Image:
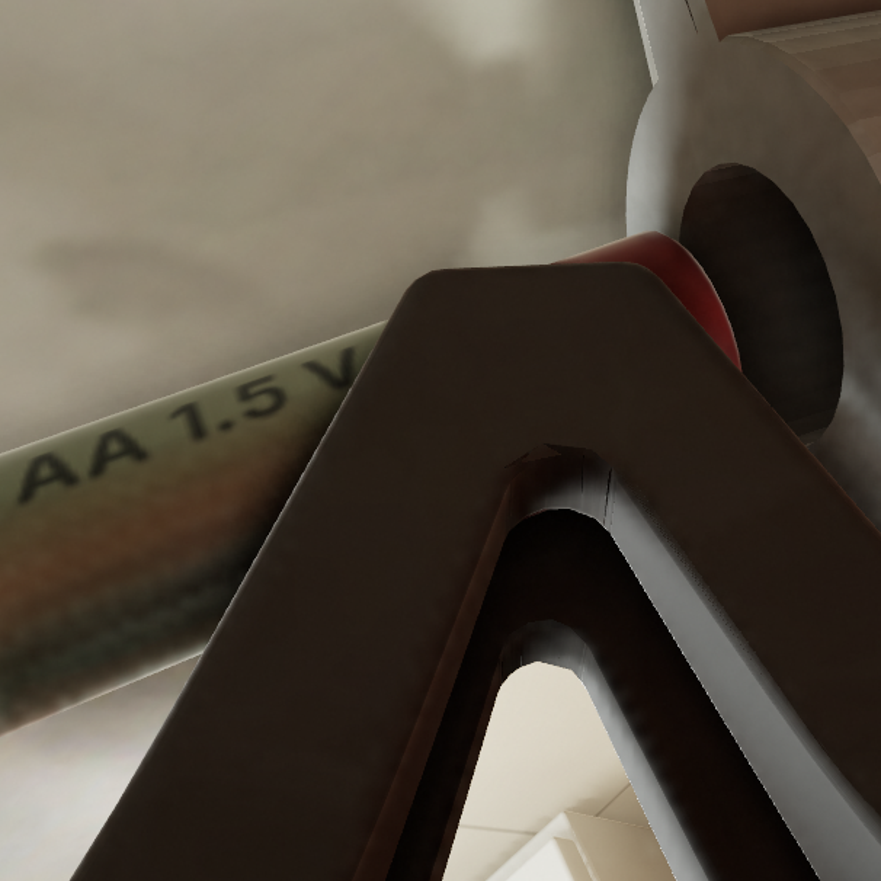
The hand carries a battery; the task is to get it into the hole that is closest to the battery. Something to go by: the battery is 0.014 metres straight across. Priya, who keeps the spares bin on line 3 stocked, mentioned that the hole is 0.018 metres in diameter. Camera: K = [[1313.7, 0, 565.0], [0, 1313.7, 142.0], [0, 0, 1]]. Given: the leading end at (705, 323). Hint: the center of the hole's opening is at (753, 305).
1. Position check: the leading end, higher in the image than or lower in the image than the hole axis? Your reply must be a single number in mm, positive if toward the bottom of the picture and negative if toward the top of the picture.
+0.3

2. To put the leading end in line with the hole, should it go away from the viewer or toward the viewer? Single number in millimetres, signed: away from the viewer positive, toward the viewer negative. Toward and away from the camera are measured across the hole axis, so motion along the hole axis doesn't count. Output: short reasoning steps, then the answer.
Leading end at (705, 323), hole at (753, 305)
Gap along the axis ≈ 0.6 mm
Pushed straight in, it lands at (713, 321)
Its miss has a component of 42.9 px away from the viewer
Scale that way ≈ 7.7 px/mm
Offset = 42.9 / 7.7 = 5.6 mm
Answer: -5.6

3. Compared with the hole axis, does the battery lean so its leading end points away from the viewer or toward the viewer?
toward

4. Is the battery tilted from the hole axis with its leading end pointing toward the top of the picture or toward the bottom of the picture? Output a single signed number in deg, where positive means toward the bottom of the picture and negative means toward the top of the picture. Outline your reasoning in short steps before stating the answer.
Leading end at (705, 323)
30 mm back along its center line: (258, 494)
If it were straight, that would be at (250, 446)
The difference has a component of 49.2 px toward the bottom of the picture
At about 17.83 px/mm, that's 49.2 / 17.83 = 2.8 mm
Its tail end leans asin(2.8 / 30) = 5° that way, so its leading end points toward the top of the picture
Answer: -5
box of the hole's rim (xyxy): [678, 163, 842, 450]
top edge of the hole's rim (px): (713, 166)
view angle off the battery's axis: 67°
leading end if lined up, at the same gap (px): (745, 307)
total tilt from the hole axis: 7°
